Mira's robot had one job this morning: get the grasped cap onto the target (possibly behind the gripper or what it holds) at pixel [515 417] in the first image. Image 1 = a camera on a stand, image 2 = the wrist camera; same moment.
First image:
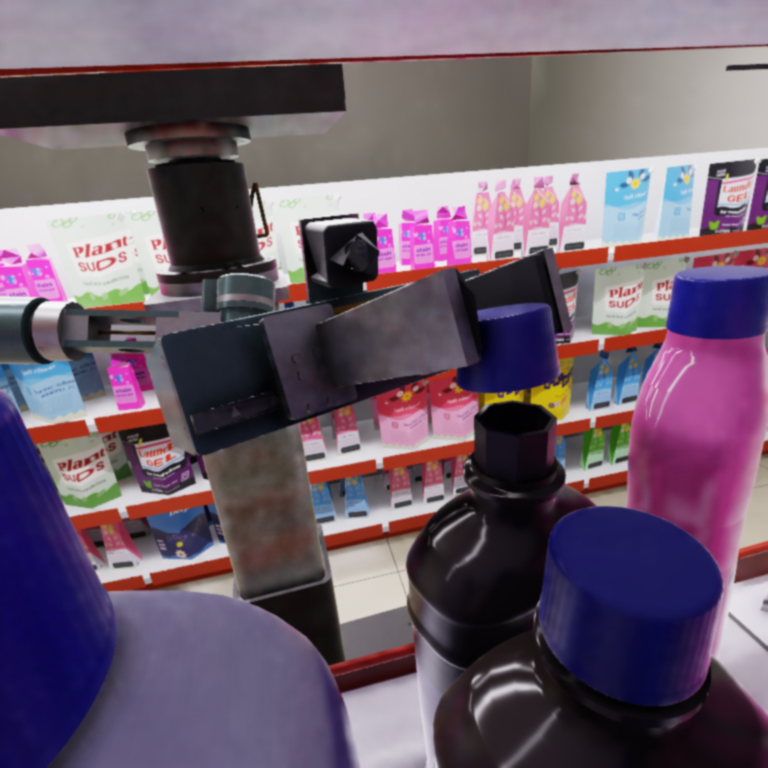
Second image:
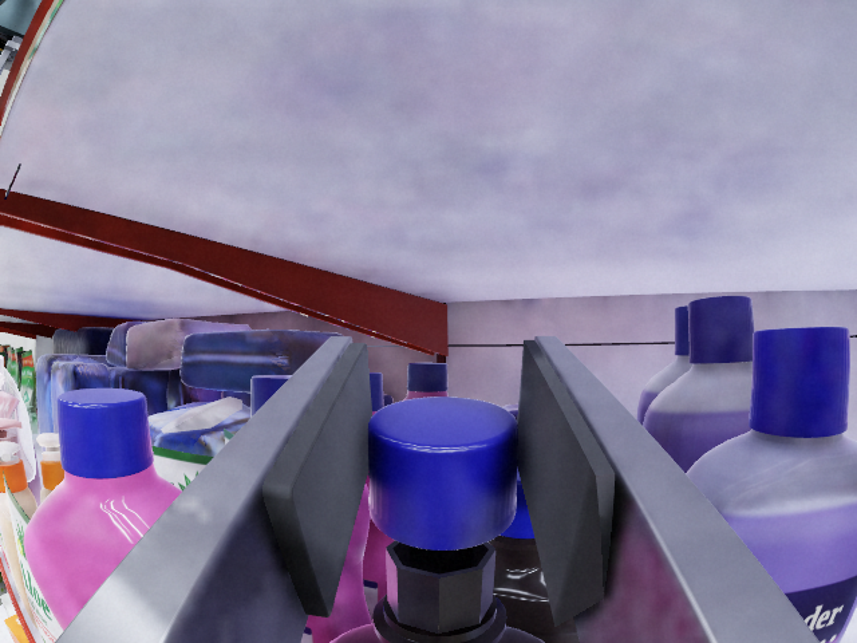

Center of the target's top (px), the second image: x=440, y=549
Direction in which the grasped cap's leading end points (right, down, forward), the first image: [0.18, 0.96, 0.23]
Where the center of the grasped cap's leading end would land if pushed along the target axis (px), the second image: x=442, y=556
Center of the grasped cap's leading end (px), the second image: x=442, y=506

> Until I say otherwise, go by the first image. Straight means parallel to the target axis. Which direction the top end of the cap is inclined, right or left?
It is inclined to the left.
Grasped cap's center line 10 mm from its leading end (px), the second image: x=443, y=462

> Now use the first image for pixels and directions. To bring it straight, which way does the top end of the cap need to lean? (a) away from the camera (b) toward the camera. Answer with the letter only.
b
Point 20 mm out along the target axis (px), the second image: x=441, y=461
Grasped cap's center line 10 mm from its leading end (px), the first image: x=503, y=343

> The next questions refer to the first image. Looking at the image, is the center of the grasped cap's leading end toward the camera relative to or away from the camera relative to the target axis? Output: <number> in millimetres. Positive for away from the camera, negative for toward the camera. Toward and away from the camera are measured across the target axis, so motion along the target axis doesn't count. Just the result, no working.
2

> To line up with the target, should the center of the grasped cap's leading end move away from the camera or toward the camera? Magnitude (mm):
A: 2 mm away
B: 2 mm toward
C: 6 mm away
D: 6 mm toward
B
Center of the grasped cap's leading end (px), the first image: x=507, y=378
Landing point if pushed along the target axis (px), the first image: x=506, y=414

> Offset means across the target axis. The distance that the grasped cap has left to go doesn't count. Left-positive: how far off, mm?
2 mm

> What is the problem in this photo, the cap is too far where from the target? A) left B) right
A
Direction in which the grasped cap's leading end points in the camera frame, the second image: [0.01, 0.99, 0.12]
